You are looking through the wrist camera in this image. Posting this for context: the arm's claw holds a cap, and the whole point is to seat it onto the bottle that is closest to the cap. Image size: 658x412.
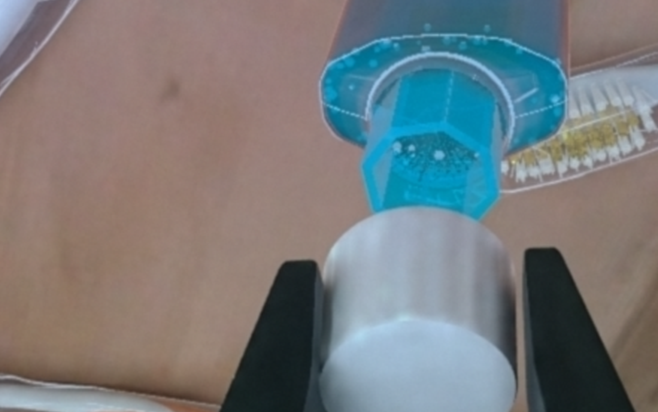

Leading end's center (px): [419, 278]
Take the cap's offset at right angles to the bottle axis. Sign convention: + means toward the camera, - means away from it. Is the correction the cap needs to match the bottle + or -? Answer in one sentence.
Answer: The correction is +.
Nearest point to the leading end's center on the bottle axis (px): [419, 247]
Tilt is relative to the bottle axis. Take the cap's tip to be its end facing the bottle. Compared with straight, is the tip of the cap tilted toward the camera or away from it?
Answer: The tip is tilted 5.6° toward the camera.
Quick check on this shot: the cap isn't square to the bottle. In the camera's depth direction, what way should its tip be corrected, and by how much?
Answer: Away from the camera, 5.6°
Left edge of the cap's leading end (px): [323, 269]
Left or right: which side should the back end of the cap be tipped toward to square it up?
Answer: Left
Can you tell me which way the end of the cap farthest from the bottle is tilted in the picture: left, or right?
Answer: Right
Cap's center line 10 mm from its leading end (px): [418, 338]
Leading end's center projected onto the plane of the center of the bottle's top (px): [430, 211]
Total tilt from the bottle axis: 7.8°
